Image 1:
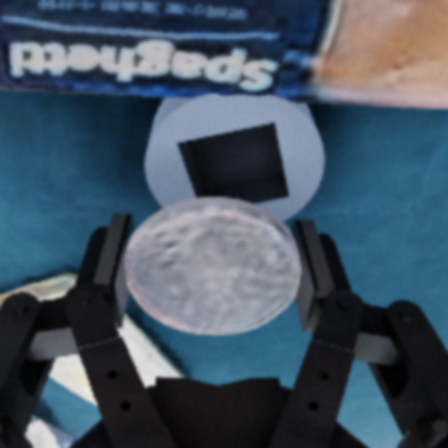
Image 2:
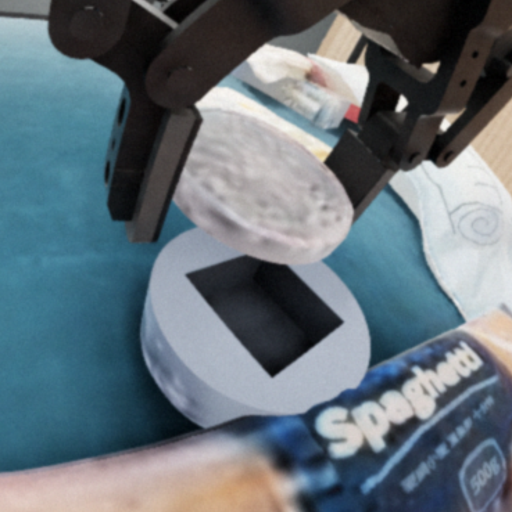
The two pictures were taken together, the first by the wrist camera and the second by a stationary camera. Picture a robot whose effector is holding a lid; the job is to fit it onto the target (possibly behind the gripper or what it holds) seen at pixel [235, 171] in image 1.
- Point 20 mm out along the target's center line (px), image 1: [239, 213]
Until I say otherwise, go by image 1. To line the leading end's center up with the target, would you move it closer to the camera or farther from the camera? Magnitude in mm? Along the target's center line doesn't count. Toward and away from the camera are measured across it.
Closer, 33 mm
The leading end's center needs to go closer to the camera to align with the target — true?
Yes
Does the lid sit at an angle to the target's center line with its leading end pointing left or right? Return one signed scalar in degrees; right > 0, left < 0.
0
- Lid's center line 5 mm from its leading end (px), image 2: [264, 169]
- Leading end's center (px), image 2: [256, 182]
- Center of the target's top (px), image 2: [270, 301]
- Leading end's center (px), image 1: [212, 268]
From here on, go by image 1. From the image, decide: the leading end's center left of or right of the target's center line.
Left
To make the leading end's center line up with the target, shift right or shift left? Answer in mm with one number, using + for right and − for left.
10
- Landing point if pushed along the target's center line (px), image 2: [240, 215]
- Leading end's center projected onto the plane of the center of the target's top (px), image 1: [211, 241]
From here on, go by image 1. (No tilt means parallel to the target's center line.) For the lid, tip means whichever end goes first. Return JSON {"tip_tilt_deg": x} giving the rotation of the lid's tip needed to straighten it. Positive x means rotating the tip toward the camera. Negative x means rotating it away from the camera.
{"tip_tilt_deg": 8}
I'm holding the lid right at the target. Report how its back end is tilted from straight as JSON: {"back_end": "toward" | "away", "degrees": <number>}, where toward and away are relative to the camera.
{"back_end": "toward", "degrees": 8}
